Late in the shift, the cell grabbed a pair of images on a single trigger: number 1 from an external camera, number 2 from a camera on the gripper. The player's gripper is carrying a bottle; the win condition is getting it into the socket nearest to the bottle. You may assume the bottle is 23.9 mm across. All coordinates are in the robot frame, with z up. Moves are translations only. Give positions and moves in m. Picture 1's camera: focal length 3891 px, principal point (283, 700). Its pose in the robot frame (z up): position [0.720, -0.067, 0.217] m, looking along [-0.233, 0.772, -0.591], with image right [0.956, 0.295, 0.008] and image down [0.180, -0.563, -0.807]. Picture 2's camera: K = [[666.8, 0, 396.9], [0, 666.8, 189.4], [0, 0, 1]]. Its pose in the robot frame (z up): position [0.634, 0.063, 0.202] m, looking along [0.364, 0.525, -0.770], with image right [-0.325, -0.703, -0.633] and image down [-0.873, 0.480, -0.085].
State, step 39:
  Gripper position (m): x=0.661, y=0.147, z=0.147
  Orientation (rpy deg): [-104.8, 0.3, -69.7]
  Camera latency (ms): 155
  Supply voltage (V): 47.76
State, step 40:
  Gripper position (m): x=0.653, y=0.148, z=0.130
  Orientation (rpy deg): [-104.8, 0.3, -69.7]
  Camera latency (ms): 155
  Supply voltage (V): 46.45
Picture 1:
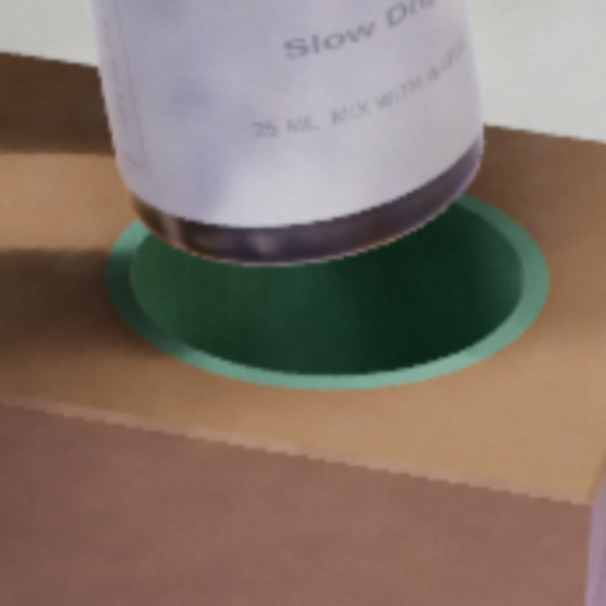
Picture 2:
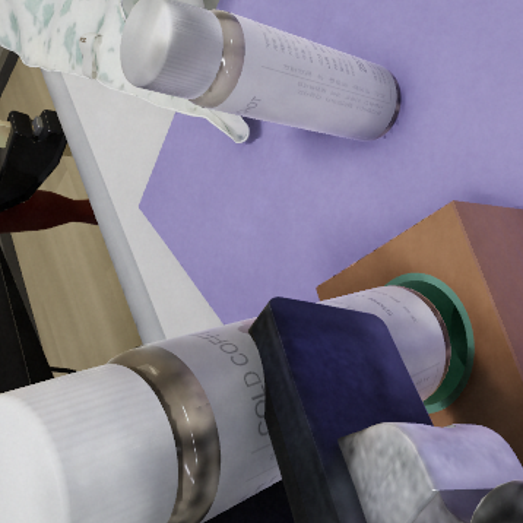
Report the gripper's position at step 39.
x=0.661, y=0.147, z=0.147
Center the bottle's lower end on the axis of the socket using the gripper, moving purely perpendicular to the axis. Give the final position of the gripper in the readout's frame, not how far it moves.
x=0.653, y=0.151, z=0.130
